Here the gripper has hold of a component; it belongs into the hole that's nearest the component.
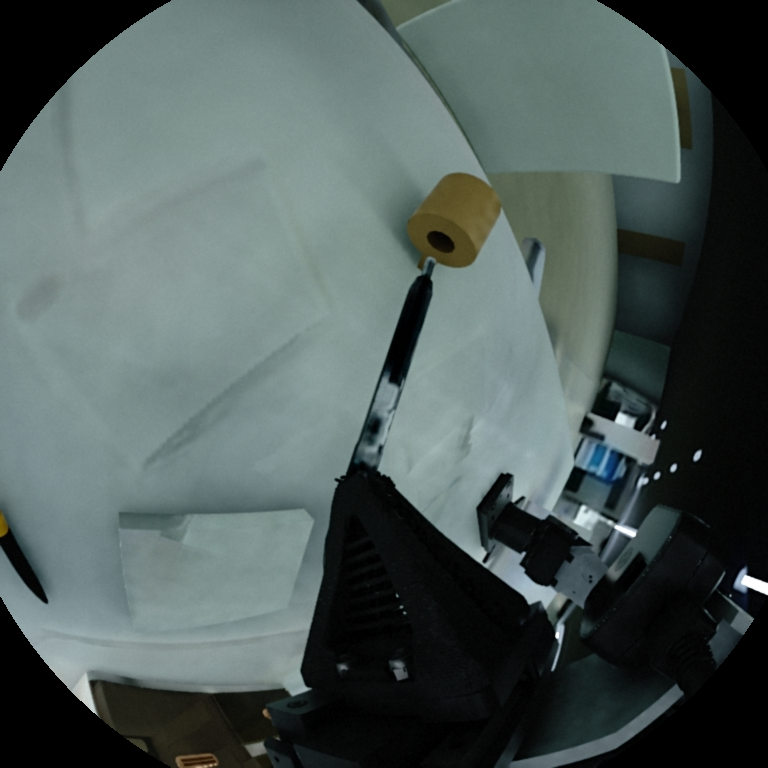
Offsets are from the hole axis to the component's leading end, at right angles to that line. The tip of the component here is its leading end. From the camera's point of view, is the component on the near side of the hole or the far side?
The far side.
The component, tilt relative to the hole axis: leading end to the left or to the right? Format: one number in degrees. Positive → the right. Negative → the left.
-12
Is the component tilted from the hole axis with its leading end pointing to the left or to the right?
left
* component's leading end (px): [431, 260]
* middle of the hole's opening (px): [440, 242]
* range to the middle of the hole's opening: 14.4 cm
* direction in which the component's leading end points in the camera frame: [0.31, -0.94, 0.15]
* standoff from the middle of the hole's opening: 10 mm
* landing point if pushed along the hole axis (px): [440, 244]
